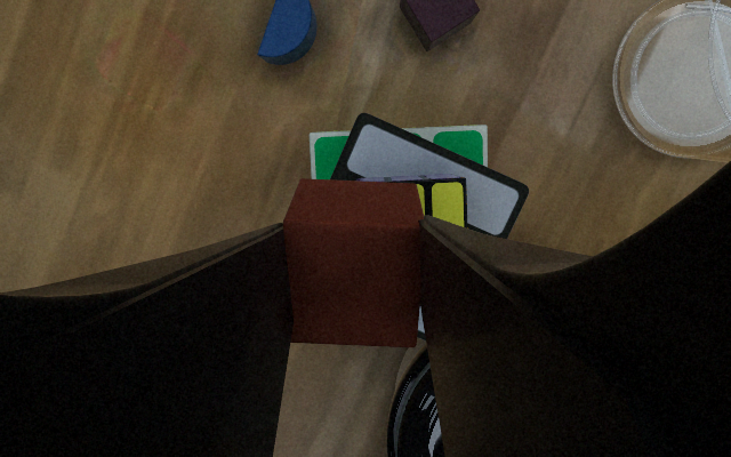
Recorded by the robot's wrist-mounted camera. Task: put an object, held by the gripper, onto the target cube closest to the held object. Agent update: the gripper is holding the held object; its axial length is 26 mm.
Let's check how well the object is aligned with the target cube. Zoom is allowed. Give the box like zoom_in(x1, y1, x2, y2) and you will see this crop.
zoom_in(160, 17, 600, 457)
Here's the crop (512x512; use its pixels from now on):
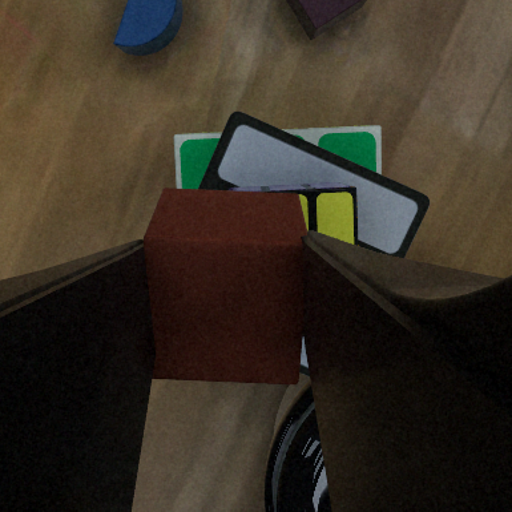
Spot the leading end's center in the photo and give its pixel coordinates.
(228, 252)
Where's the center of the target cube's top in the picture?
(291, 257)
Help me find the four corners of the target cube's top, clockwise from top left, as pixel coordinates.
(220, 193), (357, 186), (361, 320), (228, 326)
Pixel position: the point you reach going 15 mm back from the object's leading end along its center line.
(226, 286)
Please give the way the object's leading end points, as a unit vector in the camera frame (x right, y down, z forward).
[0.01, -0.37, 0.93]
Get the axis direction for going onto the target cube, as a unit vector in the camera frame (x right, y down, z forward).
[0.02, -0.13, 0.99]
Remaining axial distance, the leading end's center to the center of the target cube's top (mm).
Can't tell exactly from nearly end-on: roughly 1 to 16 mm. A look from the side would help.
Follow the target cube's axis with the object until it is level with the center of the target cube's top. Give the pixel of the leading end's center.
(230, 244)
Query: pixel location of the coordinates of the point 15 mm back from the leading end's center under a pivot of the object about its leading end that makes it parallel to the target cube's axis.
(225, 265)
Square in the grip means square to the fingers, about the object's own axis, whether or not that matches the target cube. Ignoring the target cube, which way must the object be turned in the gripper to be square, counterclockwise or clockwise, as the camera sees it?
It must be turned counterclockwise in the gripper.
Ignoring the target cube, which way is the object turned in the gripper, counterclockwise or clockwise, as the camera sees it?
It's turned clockwise in the gripper.
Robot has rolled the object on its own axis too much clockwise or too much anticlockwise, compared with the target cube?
clockwise
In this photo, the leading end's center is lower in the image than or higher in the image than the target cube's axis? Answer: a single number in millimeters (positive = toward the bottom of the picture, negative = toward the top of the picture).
-2.7
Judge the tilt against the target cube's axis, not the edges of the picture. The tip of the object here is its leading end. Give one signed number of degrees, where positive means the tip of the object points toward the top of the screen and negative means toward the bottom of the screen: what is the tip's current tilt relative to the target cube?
14
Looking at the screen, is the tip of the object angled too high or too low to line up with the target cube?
Too high
